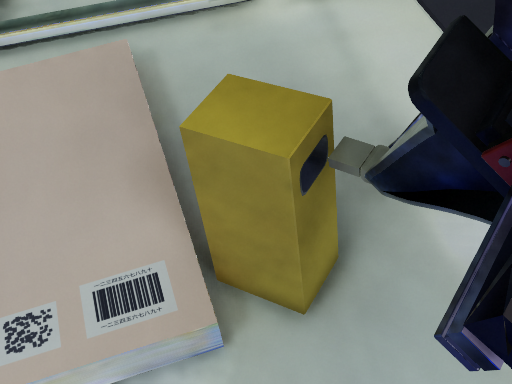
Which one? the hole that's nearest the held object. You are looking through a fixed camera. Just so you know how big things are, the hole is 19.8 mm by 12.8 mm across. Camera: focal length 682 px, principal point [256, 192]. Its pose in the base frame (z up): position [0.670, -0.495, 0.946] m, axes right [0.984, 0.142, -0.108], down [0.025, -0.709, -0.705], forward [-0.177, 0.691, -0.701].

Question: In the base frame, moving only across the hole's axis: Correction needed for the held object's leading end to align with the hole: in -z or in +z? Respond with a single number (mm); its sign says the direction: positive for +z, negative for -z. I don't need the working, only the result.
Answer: -1
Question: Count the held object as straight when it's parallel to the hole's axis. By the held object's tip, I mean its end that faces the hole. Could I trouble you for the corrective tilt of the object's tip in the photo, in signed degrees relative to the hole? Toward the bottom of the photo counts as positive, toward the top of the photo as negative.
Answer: +3°
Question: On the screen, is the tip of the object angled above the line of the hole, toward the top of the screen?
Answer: Yes
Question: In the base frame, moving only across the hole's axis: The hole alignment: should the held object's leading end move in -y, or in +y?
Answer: -y
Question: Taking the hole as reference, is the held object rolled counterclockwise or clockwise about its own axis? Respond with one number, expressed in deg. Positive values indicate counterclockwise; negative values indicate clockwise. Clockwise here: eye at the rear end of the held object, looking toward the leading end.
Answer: +4
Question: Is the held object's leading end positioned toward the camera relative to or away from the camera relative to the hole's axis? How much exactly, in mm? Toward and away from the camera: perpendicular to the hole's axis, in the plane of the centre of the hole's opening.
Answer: away, 5 mm
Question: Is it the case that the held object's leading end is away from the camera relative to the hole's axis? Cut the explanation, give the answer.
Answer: yes
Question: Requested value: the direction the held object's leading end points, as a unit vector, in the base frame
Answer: [-0.90, 0.43, -0.01]
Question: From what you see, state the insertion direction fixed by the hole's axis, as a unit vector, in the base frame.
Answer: [-0.93, 0.36, 0.00]
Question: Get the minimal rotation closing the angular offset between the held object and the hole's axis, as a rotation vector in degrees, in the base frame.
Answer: [0, 0, 4]
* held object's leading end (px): [336, 151]
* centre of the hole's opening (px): [314, 165]
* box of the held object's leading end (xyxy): [327, 135, 344, 167]
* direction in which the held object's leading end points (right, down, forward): [-0.83, -0.32, 0.46]
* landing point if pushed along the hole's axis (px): [324, 147]
